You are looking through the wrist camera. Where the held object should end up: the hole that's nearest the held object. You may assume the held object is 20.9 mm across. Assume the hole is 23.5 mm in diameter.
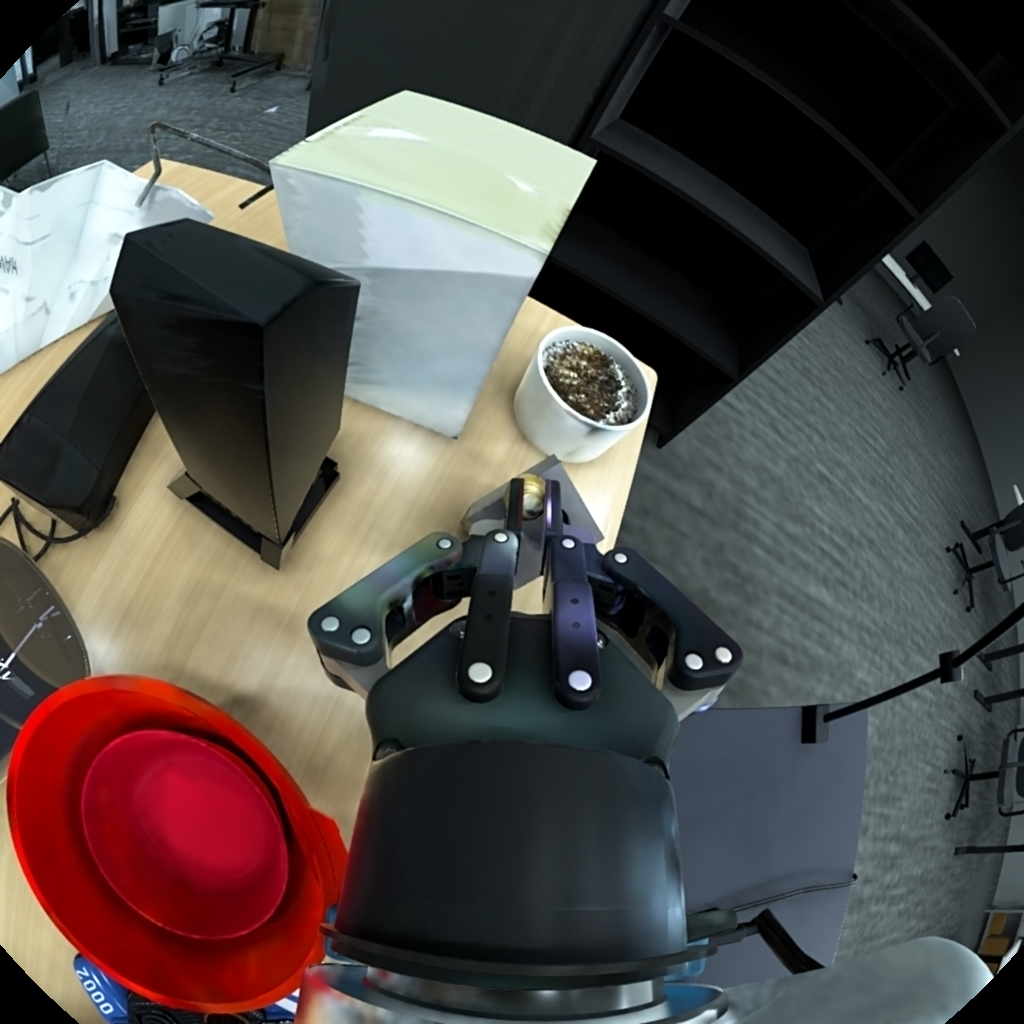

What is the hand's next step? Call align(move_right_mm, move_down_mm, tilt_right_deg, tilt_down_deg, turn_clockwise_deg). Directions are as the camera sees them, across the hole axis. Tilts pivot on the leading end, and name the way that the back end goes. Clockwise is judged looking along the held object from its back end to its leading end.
align(8.7, 14.7, -1, 5, 0)
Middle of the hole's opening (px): (545, 527)
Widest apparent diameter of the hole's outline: 51 px
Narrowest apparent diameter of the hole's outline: 49 px
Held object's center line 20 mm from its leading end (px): (529, 502)
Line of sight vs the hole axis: 15.9°
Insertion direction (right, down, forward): [0.01, -0.24, 0.97]
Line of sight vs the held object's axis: 6.9°
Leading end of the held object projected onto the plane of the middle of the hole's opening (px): (526, 496)
